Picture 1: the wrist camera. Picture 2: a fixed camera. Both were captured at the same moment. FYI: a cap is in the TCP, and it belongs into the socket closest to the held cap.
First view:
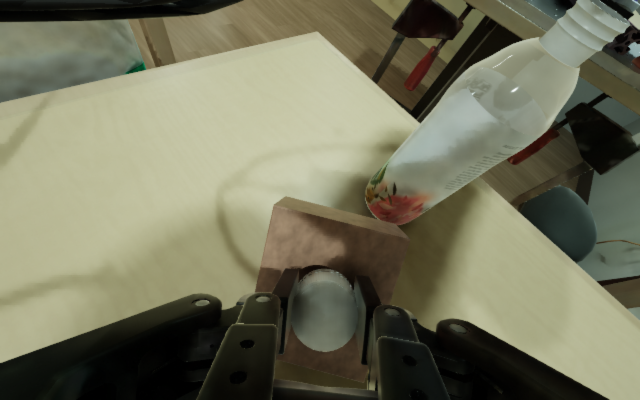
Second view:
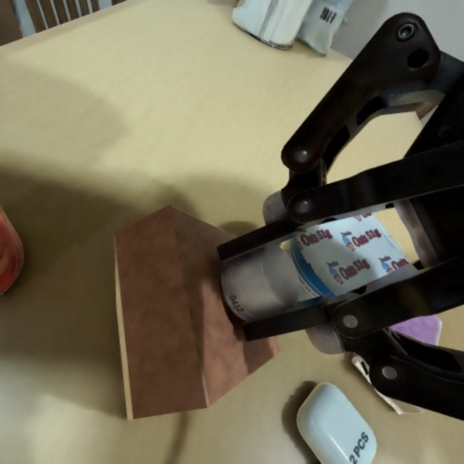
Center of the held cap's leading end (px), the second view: [243, 287]
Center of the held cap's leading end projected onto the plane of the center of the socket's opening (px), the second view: [234, 290]
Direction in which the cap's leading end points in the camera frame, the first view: [0.02, 0.13, 0.99]
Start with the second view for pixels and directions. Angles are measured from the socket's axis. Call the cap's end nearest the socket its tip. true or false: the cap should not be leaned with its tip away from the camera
true
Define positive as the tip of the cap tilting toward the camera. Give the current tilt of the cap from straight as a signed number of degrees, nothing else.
-16.7
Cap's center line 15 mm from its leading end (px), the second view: [268, 279]
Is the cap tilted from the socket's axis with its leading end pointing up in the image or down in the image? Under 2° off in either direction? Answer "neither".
neither
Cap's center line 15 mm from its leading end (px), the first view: [324, 309]
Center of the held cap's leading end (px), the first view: [324, 300]
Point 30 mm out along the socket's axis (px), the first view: [312, 331]
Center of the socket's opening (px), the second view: [236, 298]
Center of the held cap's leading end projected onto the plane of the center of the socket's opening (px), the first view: [324, 294]
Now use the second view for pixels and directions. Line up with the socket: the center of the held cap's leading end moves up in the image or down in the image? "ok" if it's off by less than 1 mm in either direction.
Down
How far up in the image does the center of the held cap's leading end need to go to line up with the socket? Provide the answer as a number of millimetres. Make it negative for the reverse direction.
-4.0
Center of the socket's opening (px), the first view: [317, 293]
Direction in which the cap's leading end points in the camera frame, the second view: [-0.72, 0.37, 0.58]
